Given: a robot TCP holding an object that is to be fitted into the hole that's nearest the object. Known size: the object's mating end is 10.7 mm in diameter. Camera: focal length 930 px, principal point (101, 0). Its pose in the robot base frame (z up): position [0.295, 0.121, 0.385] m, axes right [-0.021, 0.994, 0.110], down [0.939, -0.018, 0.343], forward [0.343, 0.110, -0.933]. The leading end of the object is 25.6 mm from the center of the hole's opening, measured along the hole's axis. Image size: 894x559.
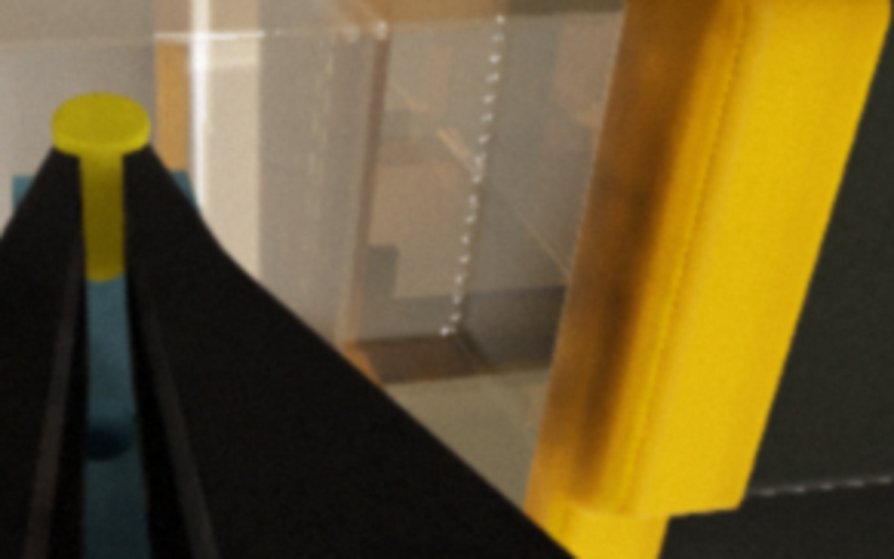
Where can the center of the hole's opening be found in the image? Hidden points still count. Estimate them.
(96, 427)
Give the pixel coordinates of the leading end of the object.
(99, 270)
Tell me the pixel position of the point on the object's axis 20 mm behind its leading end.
(100, 146)
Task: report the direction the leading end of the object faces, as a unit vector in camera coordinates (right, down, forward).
[-0.01, 0.88, 0.47]
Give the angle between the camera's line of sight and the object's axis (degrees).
46°
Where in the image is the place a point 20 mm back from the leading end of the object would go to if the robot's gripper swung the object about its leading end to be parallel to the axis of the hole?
(102, 133)
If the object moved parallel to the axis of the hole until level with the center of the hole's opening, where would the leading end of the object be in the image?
(95, 424)
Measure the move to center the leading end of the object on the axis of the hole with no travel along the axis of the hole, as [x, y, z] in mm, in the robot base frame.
[0.0, 0.0, 0.5]
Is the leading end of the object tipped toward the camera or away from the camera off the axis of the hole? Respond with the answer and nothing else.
Away
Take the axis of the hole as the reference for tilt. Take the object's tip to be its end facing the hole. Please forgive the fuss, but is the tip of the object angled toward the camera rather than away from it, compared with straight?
No
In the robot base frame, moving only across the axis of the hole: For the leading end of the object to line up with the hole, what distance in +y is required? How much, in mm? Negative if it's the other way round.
0
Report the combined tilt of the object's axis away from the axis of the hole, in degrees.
8°
